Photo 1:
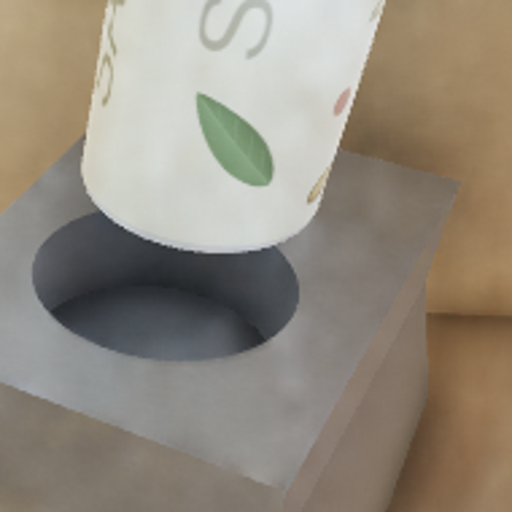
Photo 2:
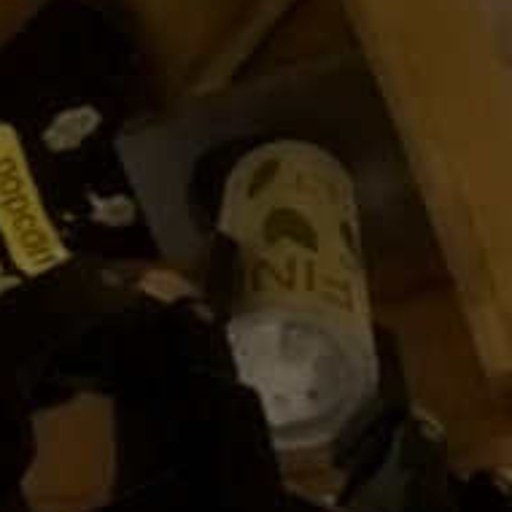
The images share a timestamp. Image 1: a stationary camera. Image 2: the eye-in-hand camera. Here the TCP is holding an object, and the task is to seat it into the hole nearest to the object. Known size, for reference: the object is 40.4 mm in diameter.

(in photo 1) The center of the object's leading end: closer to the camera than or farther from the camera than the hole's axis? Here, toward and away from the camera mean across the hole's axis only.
Farther
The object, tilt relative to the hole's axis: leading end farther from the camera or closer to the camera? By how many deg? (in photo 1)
Farther, 0.4°
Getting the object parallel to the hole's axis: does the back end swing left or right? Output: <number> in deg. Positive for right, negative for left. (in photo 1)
-3.1
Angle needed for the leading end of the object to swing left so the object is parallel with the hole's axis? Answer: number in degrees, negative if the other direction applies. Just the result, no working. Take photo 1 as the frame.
-3.1
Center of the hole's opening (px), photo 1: (163, 277)
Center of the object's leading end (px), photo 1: (196, 189)
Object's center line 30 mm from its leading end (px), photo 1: (237, 20)
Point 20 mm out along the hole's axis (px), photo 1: (180, 173)
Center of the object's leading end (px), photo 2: (289, 197)
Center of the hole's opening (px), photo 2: (252, 199)
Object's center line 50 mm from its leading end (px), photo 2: (287, 281)
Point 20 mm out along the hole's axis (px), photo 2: (247, 225)
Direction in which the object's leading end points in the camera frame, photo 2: [0.05, -0.48, 0.88]
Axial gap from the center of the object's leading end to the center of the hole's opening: 0.96 cm
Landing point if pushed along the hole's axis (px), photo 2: (290, 185)
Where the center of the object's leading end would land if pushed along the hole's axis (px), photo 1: (188, 237)
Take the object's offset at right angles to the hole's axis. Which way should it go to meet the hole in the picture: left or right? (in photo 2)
Left
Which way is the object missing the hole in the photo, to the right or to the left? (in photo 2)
It's missing it to the right.
